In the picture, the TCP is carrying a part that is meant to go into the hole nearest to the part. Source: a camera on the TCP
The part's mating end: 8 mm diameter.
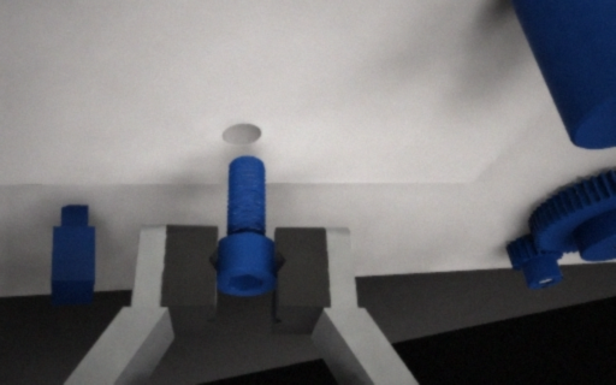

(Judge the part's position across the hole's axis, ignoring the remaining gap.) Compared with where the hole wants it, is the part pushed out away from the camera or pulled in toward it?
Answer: Pulled in
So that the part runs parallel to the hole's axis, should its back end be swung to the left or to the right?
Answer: Right
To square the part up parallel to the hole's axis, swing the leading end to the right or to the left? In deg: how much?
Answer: 7° left
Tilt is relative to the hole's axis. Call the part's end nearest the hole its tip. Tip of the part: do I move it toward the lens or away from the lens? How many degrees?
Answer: Toward the lens, 6°
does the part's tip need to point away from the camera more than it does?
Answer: no
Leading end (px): [247, 166]
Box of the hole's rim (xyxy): [222, 124, 261, 146]
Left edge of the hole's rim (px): [222, 137]
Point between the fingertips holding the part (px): [246, 231]
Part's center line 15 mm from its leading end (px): [246, 225]
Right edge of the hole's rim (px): [261, 133]
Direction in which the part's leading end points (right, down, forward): [-0.05, -0.83, 0.56]
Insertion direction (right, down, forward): [-0.16, -0.87, 0.46]
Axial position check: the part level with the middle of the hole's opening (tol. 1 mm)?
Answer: No
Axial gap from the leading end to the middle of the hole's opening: 10.4 mm
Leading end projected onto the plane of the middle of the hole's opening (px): [242, 128]
